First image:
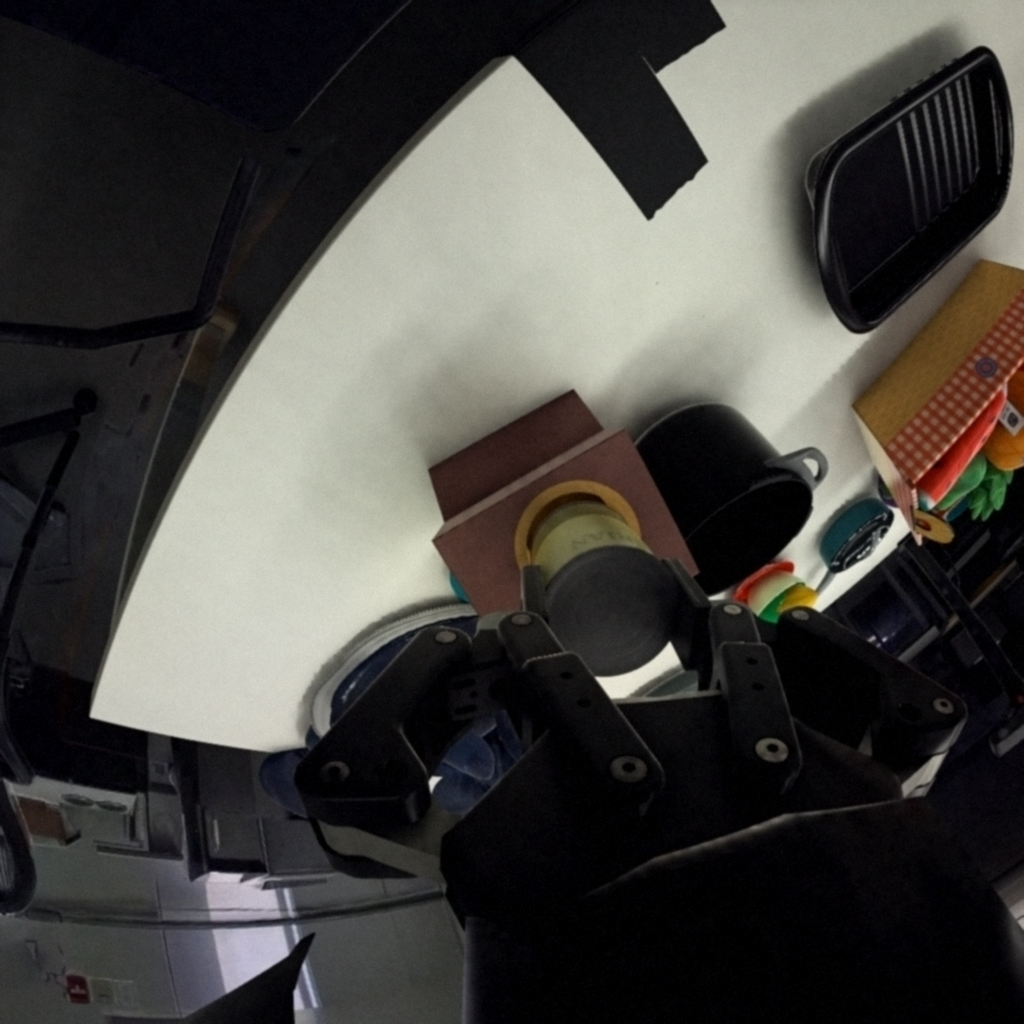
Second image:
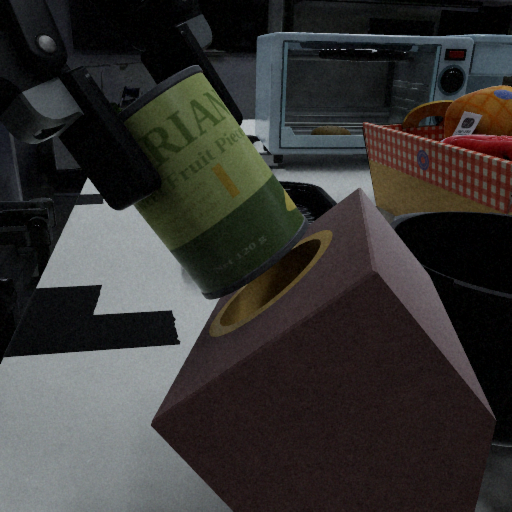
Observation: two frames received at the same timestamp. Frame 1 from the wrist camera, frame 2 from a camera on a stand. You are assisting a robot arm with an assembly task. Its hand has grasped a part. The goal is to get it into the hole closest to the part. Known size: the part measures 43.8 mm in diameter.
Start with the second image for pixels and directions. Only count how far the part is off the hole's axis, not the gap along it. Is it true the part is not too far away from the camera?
Yes

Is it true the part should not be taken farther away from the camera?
No

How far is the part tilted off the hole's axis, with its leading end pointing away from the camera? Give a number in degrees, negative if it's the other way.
4

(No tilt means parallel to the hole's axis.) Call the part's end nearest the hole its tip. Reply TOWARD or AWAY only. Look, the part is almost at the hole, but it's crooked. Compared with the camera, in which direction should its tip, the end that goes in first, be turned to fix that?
TOWARD

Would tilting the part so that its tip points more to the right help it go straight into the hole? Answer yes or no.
yes

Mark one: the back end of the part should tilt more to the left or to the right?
left
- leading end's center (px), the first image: [583, 553]
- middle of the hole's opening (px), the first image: [578, 544]
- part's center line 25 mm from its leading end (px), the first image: [593, 574]
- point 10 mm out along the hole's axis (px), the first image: [582, 549]
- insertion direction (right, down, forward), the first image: [-0.01, -0.14, 0.99]
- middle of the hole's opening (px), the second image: [269, 281]
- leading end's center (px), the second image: [255, 258]
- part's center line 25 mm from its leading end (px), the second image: [212, 199]
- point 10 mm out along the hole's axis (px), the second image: [250, 259]
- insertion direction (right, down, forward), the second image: [0.64, 0.75, 0.16]
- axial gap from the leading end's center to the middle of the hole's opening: 9 mm
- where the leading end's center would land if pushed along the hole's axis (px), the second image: [273, 278]
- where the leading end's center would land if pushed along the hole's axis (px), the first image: [580, 548]

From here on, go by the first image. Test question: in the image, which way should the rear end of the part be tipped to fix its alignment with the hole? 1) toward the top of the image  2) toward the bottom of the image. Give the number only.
1

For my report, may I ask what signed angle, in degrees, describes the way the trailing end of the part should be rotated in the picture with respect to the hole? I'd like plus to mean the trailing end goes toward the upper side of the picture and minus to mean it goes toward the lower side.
+5°
